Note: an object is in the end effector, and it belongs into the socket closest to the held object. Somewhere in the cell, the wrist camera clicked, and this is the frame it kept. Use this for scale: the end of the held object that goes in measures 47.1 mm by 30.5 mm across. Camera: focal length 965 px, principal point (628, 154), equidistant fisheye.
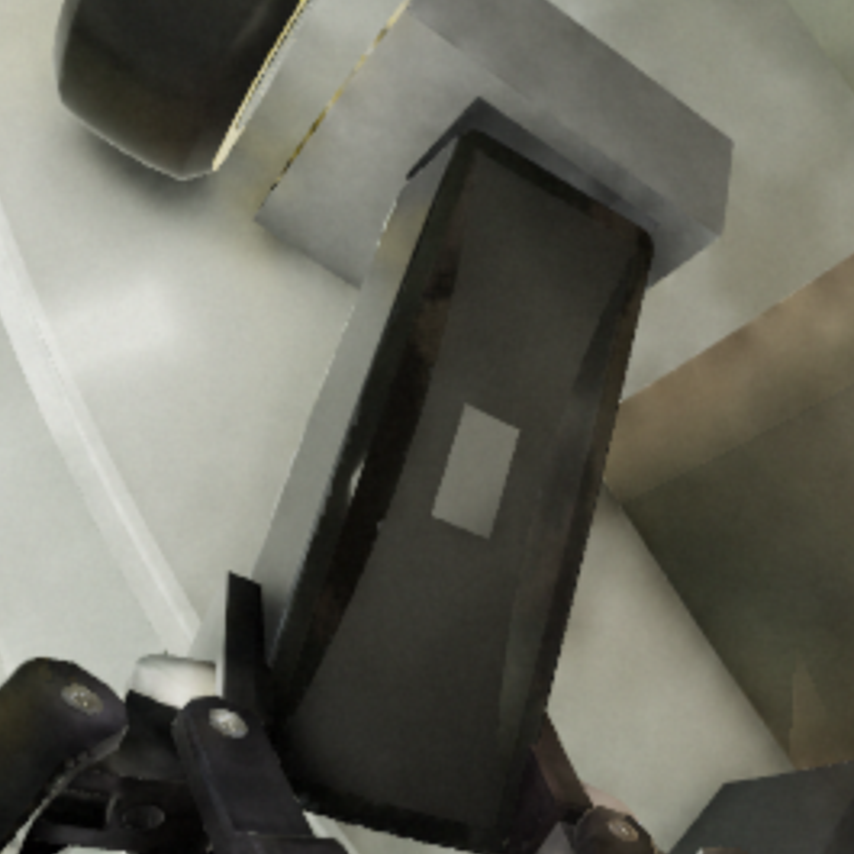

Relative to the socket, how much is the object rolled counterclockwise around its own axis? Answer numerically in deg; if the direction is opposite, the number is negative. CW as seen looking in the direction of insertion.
0
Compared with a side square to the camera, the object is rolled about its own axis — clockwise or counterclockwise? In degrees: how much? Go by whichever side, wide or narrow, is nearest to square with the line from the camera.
Clockwise, 21°
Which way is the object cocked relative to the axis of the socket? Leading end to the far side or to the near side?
Near side
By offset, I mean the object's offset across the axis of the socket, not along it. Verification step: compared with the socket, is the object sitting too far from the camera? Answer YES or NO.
NO
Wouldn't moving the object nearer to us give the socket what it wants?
No
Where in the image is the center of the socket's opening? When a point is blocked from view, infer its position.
(529, 201)
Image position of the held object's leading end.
(526, 207)
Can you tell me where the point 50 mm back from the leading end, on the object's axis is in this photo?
(457, 425)
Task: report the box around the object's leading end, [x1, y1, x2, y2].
[405, 121, 654, 279]
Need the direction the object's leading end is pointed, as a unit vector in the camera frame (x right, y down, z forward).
[0.20, -0.76, 0.61]
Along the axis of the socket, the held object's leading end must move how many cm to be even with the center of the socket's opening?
0.59 cm
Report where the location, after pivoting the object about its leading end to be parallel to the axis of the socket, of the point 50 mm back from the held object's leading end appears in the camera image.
(460, 400)
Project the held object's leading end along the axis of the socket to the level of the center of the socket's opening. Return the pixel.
(533, 189)
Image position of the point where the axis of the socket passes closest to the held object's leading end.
(523, 219)
